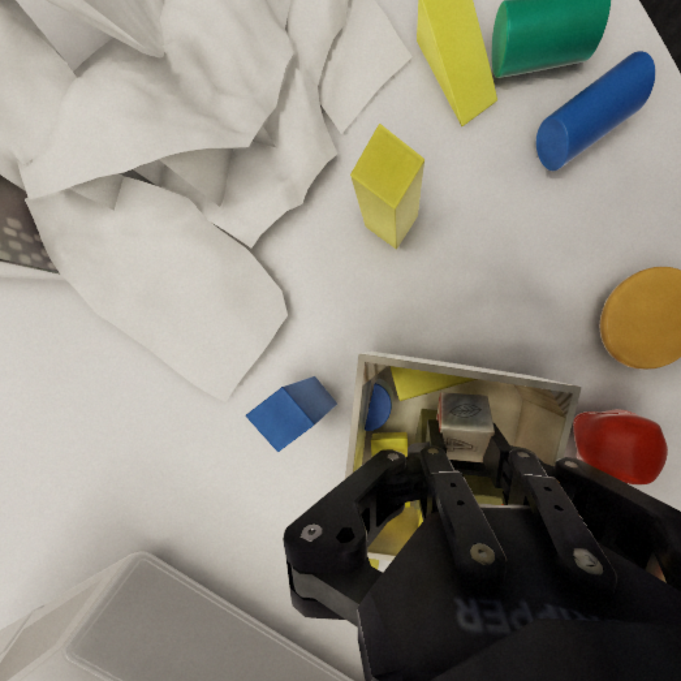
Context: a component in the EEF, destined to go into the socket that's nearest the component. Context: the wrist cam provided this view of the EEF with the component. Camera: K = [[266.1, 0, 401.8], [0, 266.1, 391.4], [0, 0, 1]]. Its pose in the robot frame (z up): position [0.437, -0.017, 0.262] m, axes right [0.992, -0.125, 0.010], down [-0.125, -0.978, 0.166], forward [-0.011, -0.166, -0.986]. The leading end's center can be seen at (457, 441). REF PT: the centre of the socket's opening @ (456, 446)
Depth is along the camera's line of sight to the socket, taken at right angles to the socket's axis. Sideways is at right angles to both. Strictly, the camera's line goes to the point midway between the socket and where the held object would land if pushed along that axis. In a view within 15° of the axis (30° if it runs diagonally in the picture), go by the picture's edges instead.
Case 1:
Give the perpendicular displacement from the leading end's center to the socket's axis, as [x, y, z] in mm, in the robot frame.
[0.2, -0.4, 0.5]
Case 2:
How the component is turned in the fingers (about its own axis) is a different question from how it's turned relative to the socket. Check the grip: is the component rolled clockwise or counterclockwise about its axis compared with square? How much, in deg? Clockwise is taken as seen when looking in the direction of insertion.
3° clockwise
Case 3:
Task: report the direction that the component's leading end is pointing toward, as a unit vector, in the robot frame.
[-0.11, -0.84, -0.53]
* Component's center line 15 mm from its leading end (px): (461, 426)
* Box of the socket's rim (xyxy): [431, 424, 484, 471]
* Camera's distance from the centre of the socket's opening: 18.5 cm
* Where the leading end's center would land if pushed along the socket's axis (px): (456, 446)
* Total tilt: 5°
